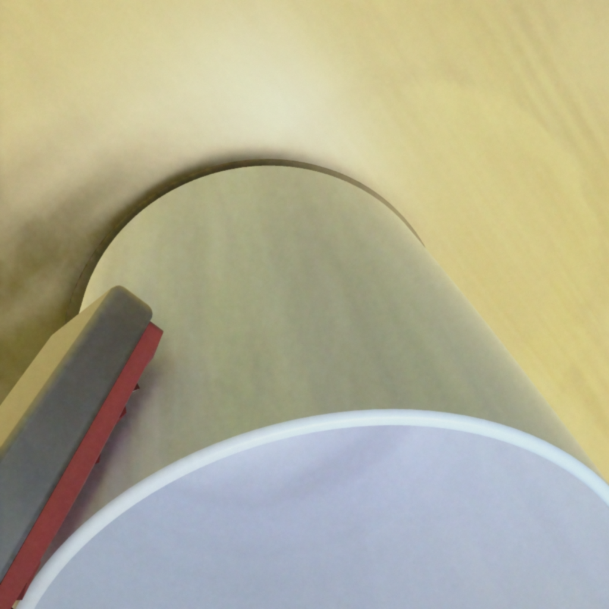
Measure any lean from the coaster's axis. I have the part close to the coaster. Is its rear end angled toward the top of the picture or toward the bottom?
Bottom
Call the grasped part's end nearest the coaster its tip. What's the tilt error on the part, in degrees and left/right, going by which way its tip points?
7° right
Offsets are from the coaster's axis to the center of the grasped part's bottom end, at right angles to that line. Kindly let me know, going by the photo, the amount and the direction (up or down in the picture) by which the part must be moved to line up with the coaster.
Down, 8 mm
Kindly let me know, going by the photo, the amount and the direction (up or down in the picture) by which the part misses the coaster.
Up, 8 mm
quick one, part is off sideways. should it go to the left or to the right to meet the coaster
to the right
